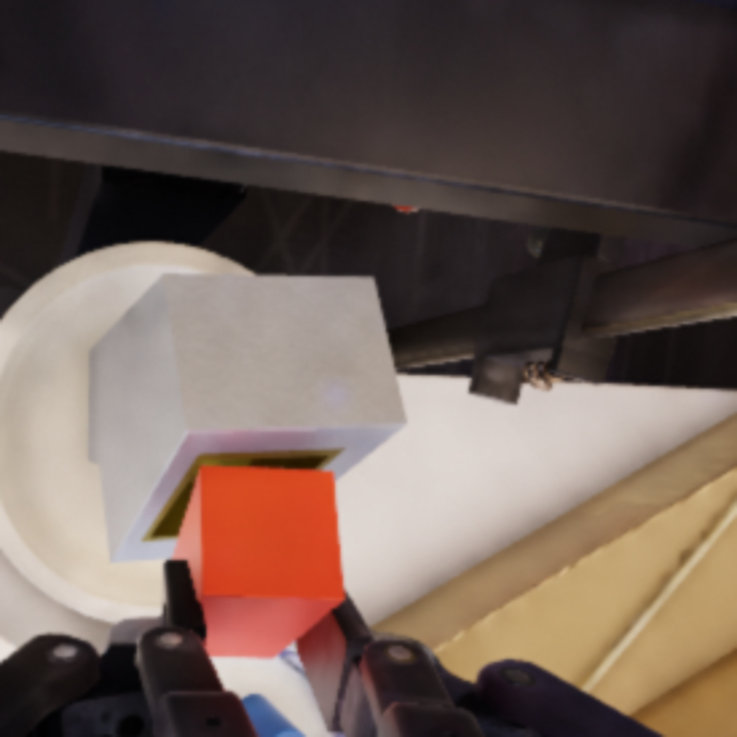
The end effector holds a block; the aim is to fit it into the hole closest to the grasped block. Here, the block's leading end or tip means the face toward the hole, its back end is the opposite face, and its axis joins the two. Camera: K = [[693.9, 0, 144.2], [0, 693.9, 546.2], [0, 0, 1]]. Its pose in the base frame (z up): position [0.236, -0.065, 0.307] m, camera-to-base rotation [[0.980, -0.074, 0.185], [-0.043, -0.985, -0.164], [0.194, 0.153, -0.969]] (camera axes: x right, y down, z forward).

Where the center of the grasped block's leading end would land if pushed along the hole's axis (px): [235, 491]

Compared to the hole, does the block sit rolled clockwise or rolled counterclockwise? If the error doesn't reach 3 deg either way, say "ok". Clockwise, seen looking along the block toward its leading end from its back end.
Counterclockwise

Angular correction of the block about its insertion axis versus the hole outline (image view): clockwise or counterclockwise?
clockwise
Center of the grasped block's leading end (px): [240, 520]

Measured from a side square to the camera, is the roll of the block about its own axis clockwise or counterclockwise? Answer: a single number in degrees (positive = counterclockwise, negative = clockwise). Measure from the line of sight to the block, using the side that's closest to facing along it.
-12

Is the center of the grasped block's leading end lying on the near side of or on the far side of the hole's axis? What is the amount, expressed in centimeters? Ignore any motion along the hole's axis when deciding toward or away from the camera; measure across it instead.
Can't tell exactly from this view: somewhere between 1.70 cm to the near side and 0.60 cm to the near side. I'd look again from closer, or from another side.

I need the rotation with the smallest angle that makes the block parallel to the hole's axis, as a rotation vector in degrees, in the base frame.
[5, 4, 8]

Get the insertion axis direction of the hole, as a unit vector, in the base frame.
[0.00, 0.91, -0.41]
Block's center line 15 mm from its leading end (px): [242, 576]
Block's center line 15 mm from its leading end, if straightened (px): [249, 577]
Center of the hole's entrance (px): [227, 502]

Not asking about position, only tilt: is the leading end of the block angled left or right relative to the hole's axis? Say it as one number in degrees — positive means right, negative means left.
7
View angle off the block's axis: 67 deg

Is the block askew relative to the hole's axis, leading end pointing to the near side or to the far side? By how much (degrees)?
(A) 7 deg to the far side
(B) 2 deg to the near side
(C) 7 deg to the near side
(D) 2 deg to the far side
A
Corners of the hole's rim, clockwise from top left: [202, 460], [329, 455], [244, 531], [149, 537]
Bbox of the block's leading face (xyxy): [171, 463, 334, 561]

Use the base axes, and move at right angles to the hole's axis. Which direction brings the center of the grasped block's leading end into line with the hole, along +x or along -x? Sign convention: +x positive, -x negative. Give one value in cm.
0.02
